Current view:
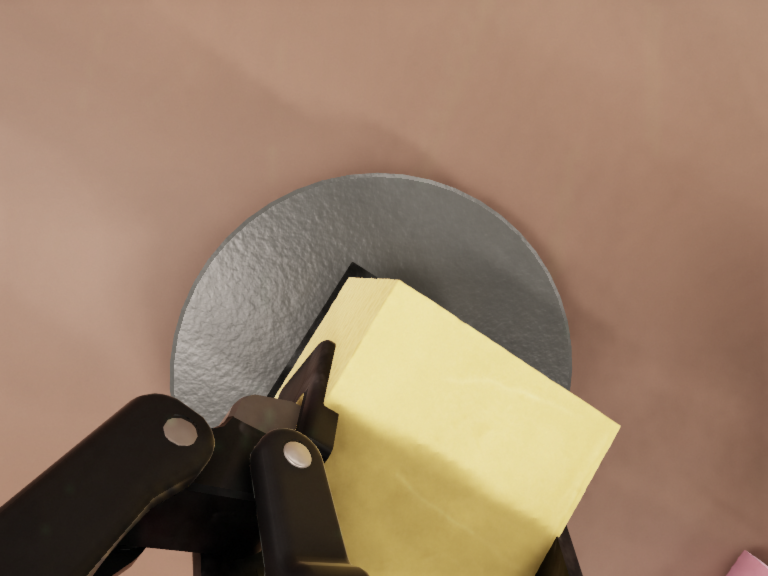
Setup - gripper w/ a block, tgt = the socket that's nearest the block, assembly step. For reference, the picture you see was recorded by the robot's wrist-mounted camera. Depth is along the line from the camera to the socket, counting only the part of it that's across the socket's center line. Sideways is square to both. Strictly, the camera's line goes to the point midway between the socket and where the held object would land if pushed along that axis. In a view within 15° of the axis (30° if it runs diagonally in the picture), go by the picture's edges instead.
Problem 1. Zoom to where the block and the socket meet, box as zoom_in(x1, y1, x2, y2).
zoom_in(160, 130, 590, 560)
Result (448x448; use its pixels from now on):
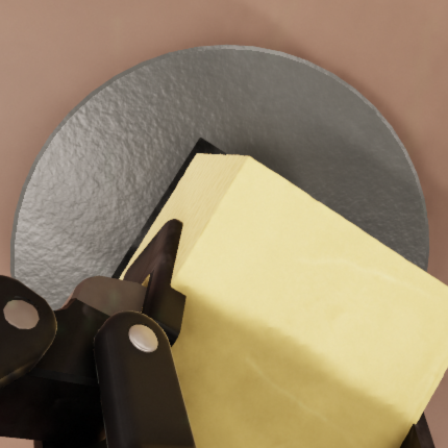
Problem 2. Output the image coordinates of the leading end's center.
(230, 292)
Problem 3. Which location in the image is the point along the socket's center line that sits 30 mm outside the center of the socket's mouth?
(241, 288)
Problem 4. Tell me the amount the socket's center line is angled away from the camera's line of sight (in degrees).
18
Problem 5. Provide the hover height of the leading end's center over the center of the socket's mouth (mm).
31
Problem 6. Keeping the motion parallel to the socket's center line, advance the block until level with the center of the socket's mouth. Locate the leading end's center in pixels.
(219, 261)
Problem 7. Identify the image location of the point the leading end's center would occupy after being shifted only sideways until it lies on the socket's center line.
(242, 289)
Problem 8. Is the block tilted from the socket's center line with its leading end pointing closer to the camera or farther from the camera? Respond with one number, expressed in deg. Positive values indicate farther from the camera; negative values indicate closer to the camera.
3
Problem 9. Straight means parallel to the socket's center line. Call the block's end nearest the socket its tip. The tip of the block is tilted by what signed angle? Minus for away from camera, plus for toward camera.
-3°
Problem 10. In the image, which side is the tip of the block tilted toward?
Left
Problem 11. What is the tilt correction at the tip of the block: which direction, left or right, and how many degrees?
Right, 8°
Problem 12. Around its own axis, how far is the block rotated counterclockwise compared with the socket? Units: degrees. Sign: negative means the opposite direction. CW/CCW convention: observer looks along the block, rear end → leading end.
0
